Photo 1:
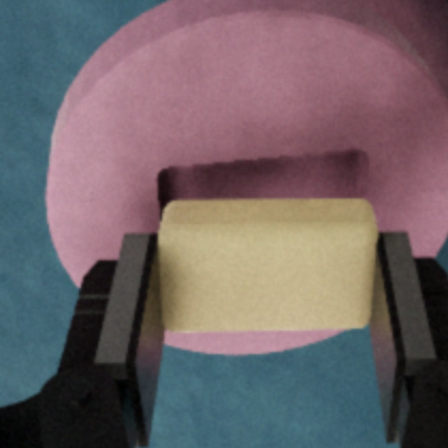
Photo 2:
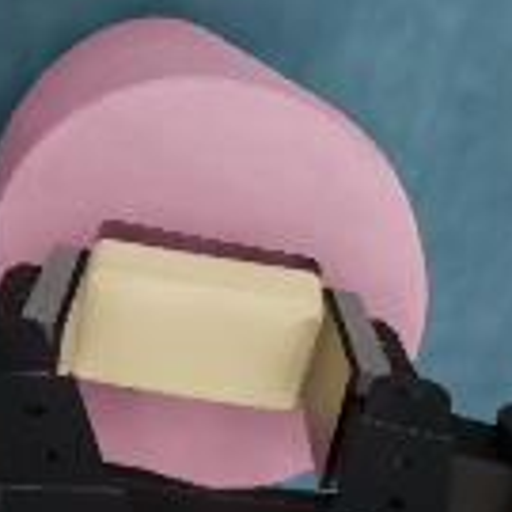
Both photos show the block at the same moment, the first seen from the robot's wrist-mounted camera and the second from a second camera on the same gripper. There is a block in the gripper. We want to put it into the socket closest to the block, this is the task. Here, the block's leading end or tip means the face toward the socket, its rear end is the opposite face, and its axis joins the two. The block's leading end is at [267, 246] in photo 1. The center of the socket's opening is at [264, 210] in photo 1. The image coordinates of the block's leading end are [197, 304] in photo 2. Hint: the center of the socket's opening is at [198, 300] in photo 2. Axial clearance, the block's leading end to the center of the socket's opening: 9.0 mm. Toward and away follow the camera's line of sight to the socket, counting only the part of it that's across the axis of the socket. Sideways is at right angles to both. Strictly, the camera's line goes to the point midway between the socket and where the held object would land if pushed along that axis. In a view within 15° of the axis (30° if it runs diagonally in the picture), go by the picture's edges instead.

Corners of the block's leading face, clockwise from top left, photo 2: [94, 232], [320, 268], [293, 368], [80, 334]

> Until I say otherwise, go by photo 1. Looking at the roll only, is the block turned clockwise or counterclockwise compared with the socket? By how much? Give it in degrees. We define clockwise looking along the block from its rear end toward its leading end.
Clockwise, 1°

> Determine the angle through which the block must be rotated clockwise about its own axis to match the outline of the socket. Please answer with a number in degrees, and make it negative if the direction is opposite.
-1

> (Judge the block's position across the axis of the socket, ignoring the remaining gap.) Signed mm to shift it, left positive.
-1.2 mm

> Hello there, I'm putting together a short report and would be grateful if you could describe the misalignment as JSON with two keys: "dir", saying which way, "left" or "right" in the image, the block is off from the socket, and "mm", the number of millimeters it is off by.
{"dir": "left", "mm": 1.2}
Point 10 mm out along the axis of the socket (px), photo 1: [271, 238]
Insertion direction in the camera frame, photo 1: [-0.18, -0.62, 0.76]

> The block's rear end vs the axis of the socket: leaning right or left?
Left

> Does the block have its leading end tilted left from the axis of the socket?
No

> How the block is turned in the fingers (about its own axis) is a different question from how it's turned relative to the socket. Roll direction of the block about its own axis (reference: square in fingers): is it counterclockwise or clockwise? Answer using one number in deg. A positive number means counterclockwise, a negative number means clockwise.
0

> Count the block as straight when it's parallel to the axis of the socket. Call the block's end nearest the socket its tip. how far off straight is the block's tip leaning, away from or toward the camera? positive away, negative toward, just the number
+12°

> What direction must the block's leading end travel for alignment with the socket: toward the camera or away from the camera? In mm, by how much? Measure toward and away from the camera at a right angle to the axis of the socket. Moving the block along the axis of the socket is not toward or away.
Toward, 2.7 mm

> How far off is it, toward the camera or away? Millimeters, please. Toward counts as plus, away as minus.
-2.7 mm
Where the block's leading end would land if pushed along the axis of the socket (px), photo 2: [203, 288]
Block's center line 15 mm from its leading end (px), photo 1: [267, 283]
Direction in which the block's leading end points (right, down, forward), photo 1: [-0.05, -0.48, 0.88]
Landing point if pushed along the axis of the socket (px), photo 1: [261, 221]
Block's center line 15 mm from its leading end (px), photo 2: [193, 349]
